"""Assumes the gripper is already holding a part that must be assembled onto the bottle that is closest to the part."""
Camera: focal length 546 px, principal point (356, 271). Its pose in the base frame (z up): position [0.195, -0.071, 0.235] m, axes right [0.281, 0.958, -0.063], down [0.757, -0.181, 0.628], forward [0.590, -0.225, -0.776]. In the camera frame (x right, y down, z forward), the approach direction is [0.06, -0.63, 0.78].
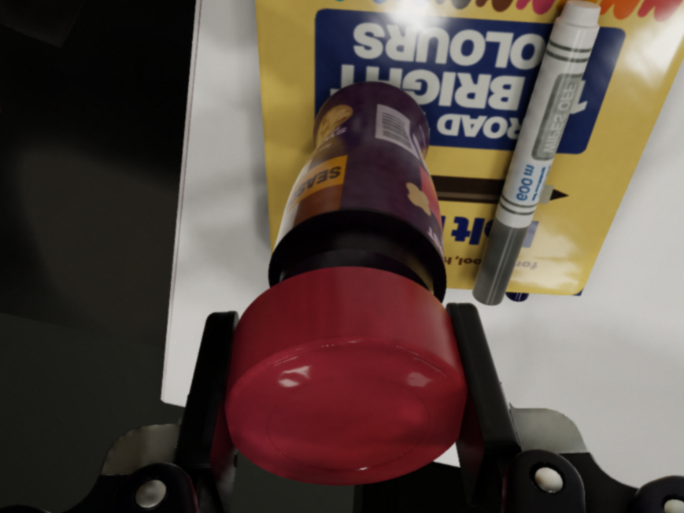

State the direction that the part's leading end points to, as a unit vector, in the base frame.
[-0.06, -0.11, -0.99]
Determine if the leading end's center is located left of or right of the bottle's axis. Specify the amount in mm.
left, 1.4 mm
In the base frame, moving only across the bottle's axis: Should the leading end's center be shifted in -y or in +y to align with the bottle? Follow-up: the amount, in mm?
-y, 1.3 mm
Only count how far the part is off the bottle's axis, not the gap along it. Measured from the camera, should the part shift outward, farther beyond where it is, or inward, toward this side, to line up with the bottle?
Outward
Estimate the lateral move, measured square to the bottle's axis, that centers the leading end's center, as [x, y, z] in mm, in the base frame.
[7.1, -1.3, 0.0]
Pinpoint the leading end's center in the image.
(344, 349)
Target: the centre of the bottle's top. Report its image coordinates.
(353, 313)
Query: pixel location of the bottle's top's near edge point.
(360, 249)
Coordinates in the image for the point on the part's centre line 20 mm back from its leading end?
(348, 424)
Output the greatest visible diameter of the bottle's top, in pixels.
160 px
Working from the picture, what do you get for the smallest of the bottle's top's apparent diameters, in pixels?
117 px
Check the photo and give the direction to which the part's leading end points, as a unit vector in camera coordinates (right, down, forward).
[-0.06, -0.65, 0.76]
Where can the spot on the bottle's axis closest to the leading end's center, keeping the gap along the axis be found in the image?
(348, 370)
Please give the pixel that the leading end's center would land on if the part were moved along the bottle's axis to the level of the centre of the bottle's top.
(350, 292)
